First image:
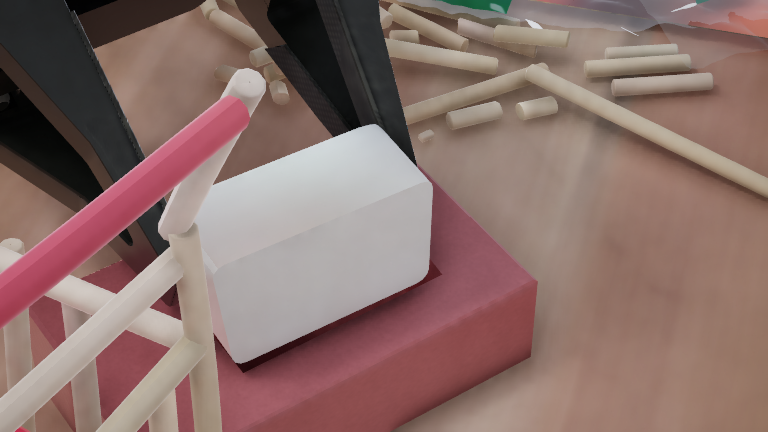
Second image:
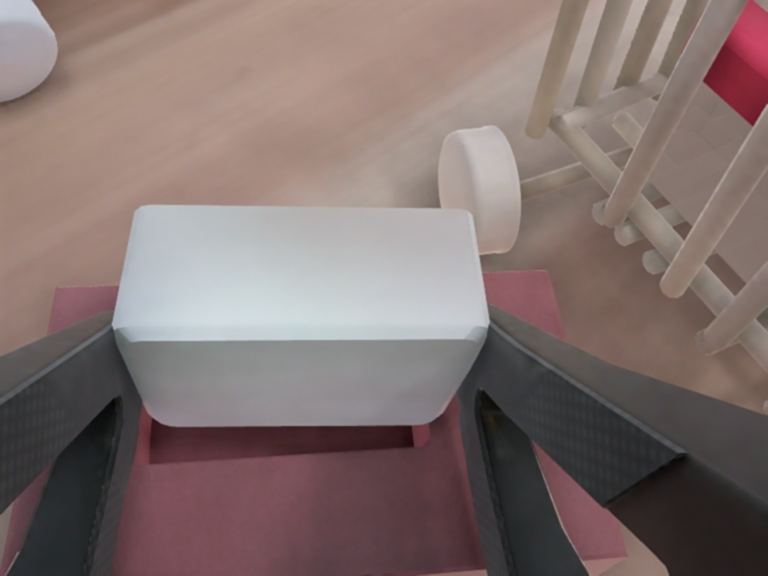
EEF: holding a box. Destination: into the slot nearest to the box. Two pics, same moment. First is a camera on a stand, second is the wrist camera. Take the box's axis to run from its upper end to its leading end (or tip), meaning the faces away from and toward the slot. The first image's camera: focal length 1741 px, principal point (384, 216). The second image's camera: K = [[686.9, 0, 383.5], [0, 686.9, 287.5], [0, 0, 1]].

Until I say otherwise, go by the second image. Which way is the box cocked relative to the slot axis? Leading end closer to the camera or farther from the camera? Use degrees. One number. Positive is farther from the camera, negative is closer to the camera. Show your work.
Leading end at (303, 370)
30 mm back along its center line: (300, 273)
If it were straight, that would be at (300, 275)
The difference has a component of 2.0 px farther from the camera
At about 5.77 px/mm, that's 2.0 / 5.77 = 0.3 mm
Its upper end leans asin(0.3 / 30) = 1° that way, so its leading end points closer to the camera
Answer: -1
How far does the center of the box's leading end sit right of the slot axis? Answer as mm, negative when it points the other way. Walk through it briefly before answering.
Leading end at (303, 370), slot at (279, 392)
Gap along the axis ≈ 3.6 mm
Pushed straight in, it lands at (304, 379)
Its miss has a component of 25.4 px right
Scale that way ≈ 5.56 px/mm
Offset = 25.4 / 5.56 = 4.6 mm
Answer: 4.6
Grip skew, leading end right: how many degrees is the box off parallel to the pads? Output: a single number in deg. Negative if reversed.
2
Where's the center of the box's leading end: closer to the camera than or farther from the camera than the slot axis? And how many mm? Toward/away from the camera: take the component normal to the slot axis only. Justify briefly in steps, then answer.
The second image: leading end at (303, 370), slot at (279, 392)
The first image: leading end at (305, 291), slot at (317, 288)
Let g be the gap along the axis, d the offset away from the second image's camera, and s the offset to the right in the second image
s ≈ 4.6 mm
In the second image it looks 3.2 mm out along the axis: 0.43 g + 0.9 d - 0.04 s = 3.2
In the first image it looks -0.5 mm out along the axis: 0.69 g - 0.61 d - 0.4 s = -0.5
Solving: g = 3.7 mm, d = 2.0 mm
Answer: farther, 2.0 mm
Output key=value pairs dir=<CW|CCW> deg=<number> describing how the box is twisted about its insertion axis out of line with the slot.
dir=CW deg=3
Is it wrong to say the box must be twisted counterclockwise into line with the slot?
No
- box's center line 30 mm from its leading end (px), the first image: (302, 193)
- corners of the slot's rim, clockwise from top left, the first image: (187, 304), (385, 211), (444, 273), (243, 373)
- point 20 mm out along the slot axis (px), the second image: (273, 337)
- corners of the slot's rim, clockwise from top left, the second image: (135, 341), (415, 328), (431, 445), (120, 466)
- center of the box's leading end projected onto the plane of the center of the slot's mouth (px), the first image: (305, 303)
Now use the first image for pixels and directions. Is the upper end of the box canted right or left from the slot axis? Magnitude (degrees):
0 degrees
